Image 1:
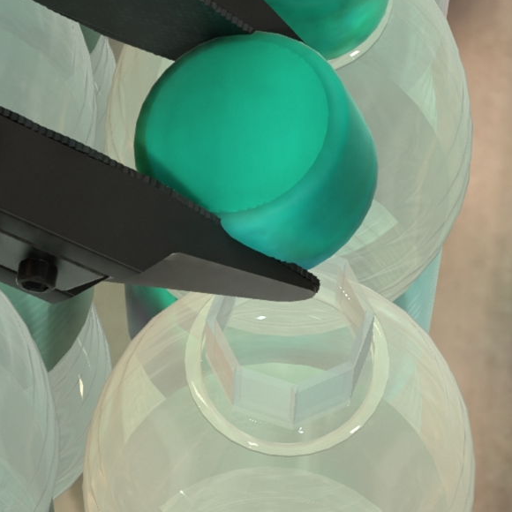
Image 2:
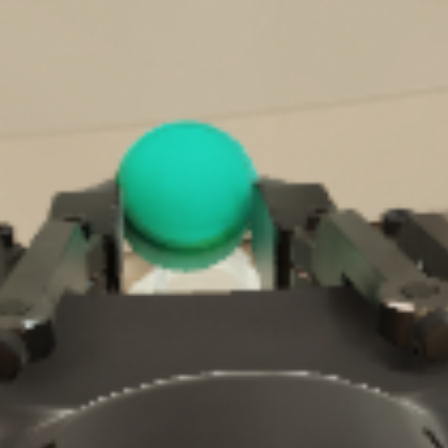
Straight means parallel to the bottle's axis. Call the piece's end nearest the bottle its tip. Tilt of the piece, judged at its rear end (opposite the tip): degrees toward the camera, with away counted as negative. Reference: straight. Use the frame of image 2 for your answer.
17°
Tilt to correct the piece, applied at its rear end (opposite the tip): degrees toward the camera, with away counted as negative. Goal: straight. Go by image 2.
-17°
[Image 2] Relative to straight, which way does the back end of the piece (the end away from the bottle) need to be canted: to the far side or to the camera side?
Far side
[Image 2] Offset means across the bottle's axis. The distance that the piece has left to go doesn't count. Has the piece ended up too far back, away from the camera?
No
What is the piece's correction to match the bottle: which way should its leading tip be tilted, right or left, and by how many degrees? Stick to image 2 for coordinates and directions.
Right, 4 degrees
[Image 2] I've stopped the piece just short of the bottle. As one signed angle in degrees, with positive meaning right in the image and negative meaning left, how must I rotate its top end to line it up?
-4°
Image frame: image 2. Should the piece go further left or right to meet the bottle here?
right
